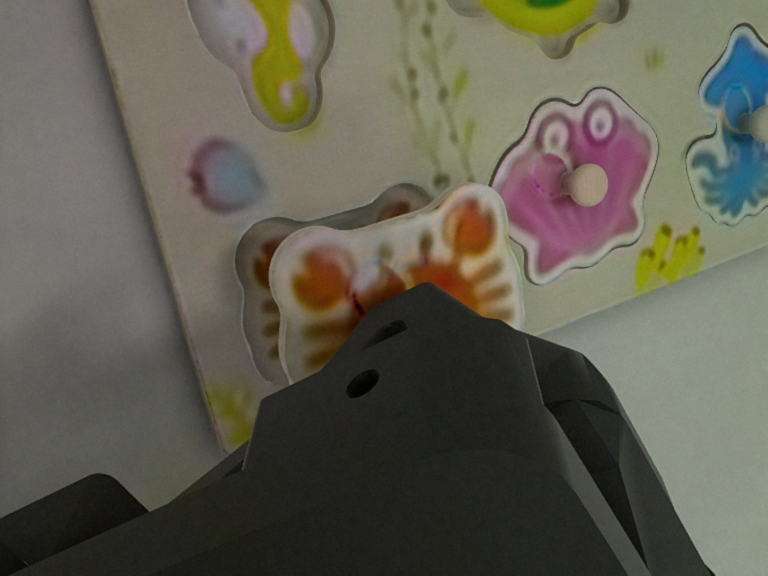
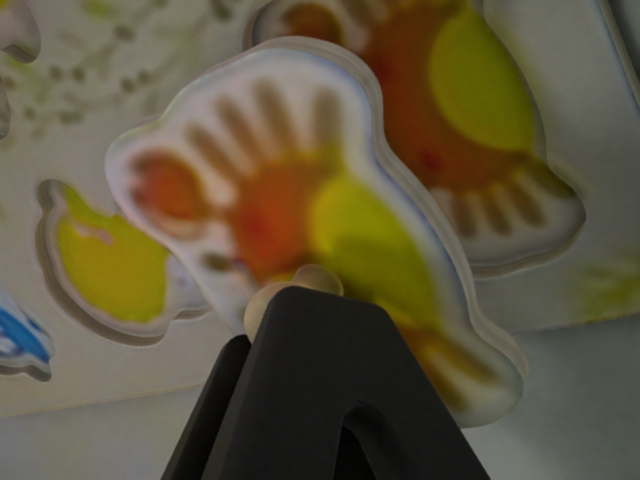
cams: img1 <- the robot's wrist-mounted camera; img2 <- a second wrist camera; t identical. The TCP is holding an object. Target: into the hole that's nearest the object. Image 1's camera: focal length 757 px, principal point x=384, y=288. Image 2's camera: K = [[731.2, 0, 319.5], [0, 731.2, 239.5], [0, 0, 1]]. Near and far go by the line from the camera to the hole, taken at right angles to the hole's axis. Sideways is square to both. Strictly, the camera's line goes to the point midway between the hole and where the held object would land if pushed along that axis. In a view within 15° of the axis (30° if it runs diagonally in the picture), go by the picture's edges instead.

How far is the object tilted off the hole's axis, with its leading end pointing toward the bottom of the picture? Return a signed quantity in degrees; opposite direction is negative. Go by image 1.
-1

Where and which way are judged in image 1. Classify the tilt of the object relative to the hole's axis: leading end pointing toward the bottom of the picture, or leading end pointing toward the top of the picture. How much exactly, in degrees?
Up, 1°

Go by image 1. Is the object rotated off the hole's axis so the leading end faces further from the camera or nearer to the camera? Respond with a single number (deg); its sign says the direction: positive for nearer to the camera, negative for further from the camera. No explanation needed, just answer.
-1

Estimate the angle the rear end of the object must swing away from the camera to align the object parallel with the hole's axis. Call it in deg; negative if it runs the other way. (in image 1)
1

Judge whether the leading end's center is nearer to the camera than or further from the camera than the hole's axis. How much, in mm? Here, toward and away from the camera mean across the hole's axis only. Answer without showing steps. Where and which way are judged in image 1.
Nearer, 4 mm

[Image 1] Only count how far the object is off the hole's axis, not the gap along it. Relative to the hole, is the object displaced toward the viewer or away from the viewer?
Toward the viewer

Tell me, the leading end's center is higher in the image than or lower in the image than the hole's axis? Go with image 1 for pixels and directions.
Higher

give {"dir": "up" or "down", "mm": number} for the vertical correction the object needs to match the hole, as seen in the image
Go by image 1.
{"dir": "down", "mm": 1}
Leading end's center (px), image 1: x=401, y=300
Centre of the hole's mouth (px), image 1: x=350, y=283
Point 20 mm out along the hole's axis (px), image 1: x=388, y=299
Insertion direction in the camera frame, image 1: [-0.48, -0.19, 0.86]
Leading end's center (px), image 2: x=315, y=264
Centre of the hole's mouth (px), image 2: x=405, y=134
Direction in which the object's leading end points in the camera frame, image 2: [0.39, -0.57, 0.73]
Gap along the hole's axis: 32 mm
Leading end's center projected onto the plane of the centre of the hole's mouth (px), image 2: x=395, y=155
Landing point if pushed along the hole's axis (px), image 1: x=338, y=273
